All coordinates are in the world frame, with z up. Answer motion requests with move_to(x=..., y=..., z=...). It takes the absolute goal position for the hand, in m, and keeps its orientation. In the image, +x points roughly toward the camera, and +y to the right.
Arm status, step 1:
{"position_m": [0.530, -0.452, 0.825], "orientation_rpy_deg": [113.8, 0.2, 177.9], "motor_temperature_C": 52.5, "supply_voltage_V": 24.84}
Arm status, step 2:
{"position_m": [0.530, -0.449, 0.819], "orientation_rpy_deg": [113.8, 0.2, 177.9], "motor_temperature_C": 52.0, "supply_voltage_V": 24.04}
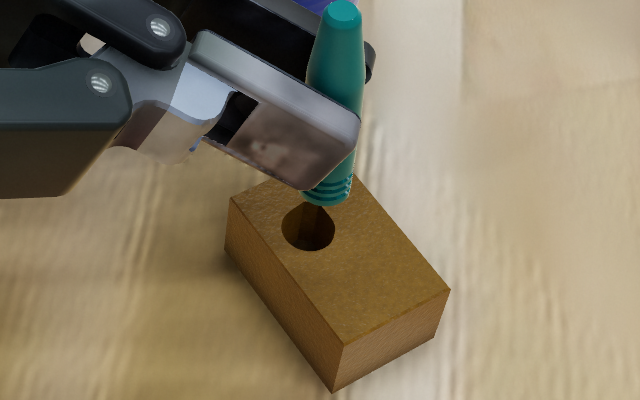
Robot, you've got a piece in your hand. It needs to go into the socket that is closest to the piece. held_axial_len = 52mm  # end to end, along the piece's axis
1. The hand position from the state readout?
[0.530, -0.449, 0.819]
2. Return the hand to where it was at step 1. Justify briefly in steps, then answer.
Now at [0.530, -0.449, 0.819]
Move by [0.000, -0.003, 0.006]
x: 0.530 + 0.000 = 0.530
y: -0.449 - 0.003 = -0.452
z: 0.819 + 0.006 = 0.825
=> move_to(x=0.530, y=-0.452, z=0.825)
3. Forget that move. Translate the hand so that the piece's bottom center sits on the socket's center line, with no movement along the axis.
move_to(x=0.523, y=-0.451, z=0.819)
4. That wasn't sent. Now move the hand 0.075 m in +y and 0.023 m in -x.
move_to(x=0.507, y=-0.374, z=0.819)
